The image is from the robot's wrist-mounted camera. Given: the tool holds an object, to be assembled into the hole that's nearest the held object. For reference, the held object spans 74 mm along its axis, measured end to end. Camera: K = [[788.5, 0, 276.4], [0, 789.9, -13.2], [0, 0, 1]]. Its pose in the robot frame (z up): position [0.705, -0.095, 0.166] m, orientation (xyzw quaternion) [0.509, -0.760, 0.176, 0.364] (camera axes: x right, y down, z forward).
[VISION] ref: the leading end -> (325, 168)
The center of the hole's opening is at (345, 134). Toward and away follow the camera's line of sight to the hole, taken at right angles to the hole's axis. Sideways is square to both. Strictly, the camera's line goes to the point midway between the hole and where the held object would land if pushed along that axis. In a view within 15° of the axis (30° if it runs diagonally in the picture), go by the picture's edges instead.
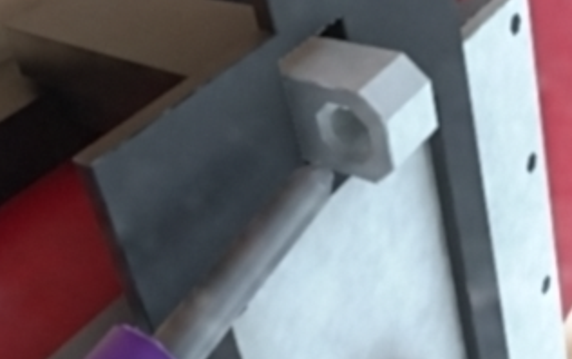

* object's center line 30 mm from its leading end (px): (185, 339)
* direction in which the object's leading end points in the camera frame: [0.58, -0.51, 0.64]
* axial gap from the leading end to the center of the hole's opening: 7.1 mm
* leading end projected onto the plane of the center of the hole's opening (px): (355, 140)
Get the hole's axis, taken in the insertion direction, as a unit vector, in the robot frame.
[0.00, -1.00, 0.01]
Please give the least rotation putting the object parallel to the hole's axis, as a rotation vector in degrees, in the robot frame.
[-4, 0, -5]
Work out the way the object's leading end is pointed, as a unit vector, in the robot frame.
[0.10, -0.99, -0.06]
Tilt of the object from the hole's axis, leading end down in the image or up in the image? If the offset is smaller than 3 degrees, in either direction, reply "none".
up
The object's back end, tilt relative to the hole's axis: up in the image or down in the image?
down
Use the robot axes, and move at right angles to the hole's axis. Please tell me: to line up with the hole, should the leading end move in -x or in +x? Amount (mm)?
+x, 0.7 mm
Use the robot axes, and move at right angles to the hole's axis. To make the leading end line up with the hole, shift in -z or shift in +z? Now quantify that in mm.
-z, 1.6 mm
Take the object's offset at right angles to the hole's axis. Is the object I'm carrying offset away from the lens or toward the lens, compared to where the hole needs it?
It's offset toward the lens.
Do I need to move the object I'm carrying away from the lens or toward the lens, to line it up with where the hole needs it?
I need to move it away from the lens.
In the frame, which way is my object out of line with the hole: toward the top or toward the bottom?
bottom
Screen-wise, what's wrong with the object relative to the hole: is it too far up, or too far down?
It's too far down on the screen.
